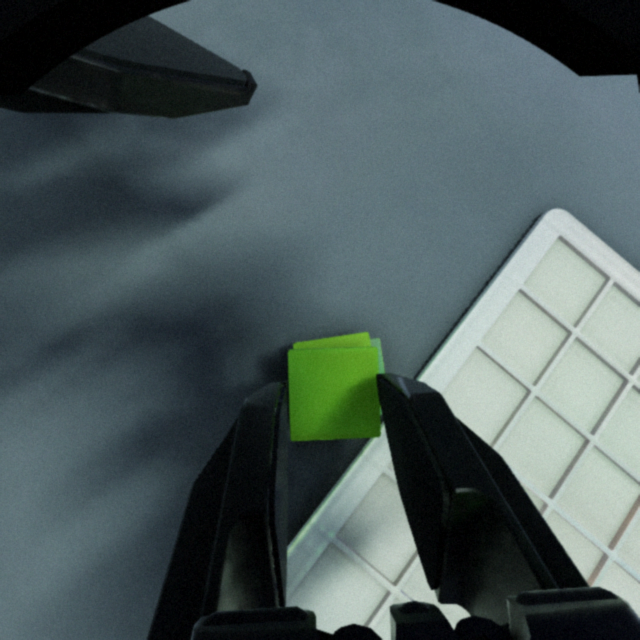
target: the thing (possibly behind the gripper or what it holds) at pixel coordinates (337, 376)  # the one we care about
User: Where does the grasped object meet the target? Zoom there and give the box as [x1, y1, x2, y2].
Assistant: [200, 270, 420, 490]
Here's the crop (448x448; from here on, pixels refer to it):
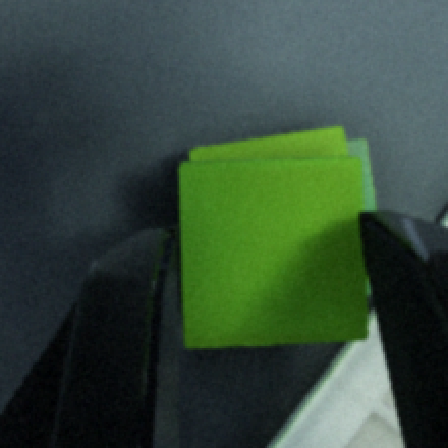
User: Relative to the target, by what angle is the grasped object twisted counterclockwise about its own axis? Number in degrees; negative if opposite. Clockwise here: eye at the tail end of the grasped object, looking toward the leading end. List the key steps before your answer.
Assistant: Across its leading end, its midline runs from [182, 251] to [361, 244]
Matched to the target, that would run from [183, 262] to [360, 233]
So it's rolled about 7° clockwise
=> -7
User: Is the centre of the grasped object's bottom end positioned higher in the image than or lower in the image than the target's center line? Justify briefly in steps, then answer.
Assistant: Leading end at [272, 248], target at [279, 215]
Gap along the axis ≈ 13.1 mm
Pushed straight on, it lands at [261, 242]
Its miss has a component of 26.4 px down in the image
Scale that way ≈ 6.1 px/mm
Offset = 26.4 / 6.1 = 4.3 mm
=> lower
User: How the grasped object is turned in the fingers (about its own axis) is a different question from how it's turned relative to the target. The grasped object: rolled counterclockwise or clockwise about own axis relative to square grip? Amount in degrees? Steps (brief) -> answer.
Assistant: Across its leading end, its midline runs from [182, 251] to [361, 244]
Square in the fingers, that would run from [182, 251] to [361, 244]
So it's rolled about 0°
=> 0°
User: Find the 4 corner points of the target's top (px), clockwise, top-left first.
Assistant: [187, 148], [343, 124], [371, 283], [212, 311]
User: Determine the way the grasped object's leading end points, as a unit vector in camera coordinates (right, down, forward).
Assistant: [-0.04, 0.03, 1.00]
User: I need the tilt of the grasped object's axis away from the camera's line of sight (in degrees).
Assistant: 10°
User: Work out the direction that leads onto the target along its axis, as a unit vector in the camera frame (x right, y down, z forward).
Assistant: [-0.10, 0.12, 0.99]
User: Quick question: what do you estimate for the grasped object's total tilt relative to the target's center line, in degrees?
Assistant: 6°
